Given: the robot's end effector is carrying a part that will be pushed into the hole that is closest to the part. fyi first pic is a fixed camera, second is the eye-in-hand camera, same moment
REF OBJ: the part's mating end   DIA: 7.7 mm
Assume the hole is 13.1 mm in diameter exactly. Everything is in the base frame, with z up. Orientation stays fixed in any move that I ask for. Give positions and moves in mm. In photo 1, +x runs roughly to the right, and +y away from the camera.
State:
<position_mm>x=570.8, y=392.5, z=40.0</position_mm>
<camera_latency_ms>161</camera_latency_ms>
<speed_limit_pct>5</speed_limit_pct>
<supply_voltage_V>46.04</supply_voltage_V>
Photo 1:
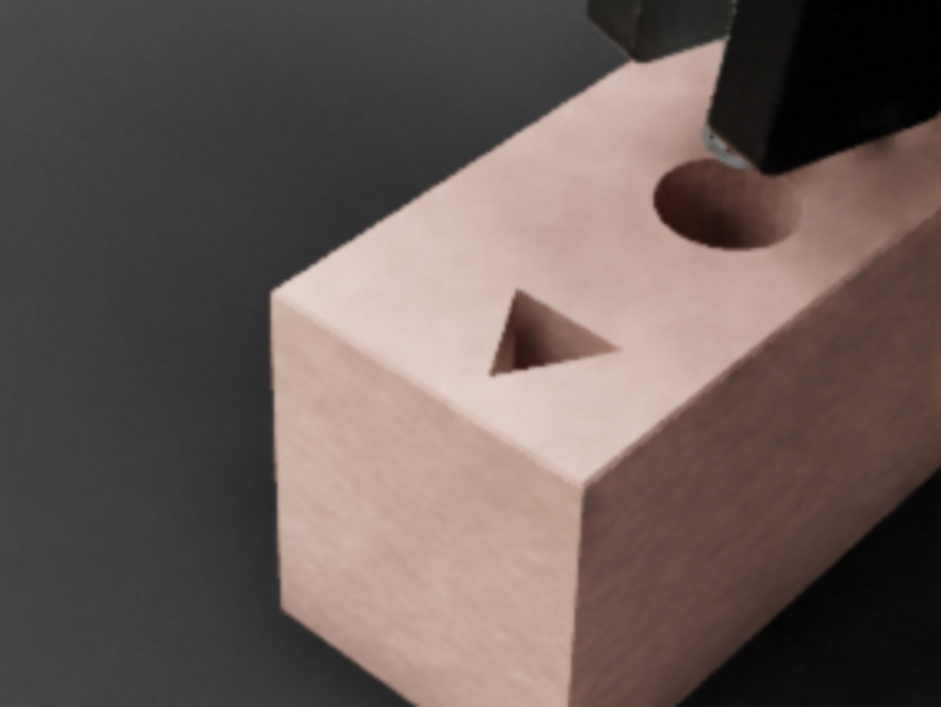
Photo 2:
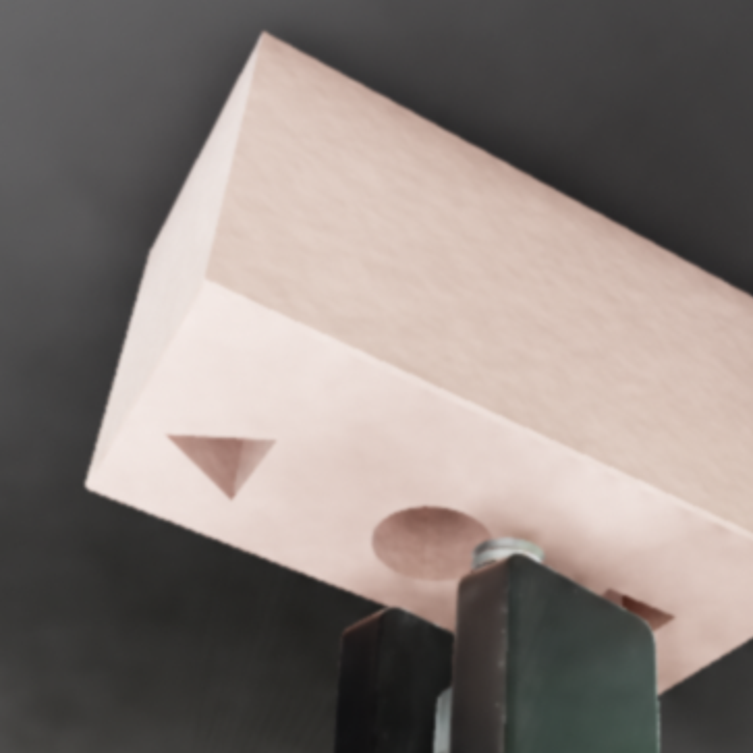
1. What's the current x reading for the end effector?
570.8
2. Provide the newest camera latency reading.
161 ms
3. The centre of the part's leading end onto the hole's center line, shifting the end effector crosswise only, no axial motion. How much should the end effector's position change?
x=-2.1, y=-7.8, z=0.0
